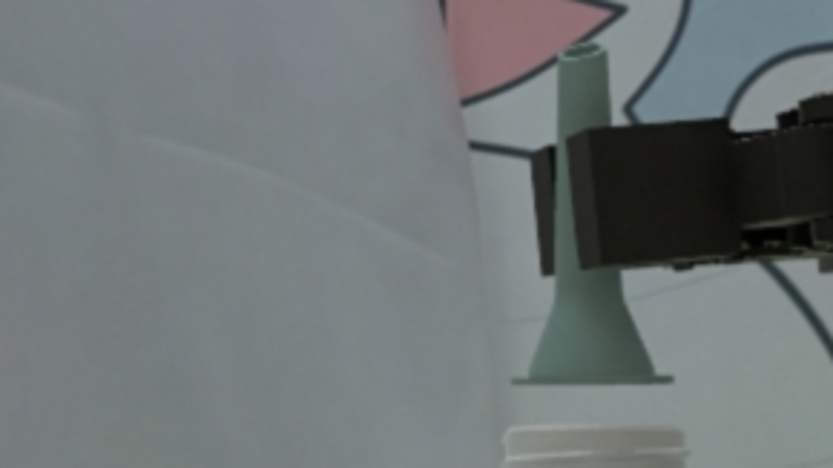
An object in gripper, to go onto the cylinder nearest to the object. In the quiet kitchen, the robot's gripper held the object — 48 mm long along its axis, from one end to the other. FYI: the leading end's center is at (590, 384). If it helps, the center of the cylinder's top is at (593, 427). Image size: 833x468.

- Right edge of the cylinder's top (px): (685, 425)
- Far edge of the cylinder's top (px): (593, 431)
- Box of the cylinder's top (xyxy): [505, 422, 685, 431]
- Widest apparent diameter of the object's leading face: 163 px
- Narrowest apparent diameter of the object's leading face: 3 px
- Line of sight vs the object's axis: 89°
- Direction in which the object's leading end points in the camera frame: [0.01, 1.00, -0.04]
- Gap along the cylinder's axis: 5.9 mm
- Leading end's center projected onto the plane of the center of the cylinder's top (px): (592, 427)
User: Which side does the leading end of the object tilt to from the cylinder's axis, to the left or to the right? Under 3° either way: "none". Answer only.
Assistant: none
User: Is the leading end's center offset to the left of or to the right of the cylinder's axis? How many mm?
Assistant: 0.1 mm left
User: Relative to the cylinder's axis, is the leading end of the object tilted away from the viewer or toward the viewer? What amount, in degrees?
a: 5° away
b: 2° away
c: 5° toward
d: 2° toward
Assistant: a
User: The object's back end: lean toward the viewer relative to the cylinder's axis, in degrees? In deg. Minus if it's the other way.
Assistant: 5
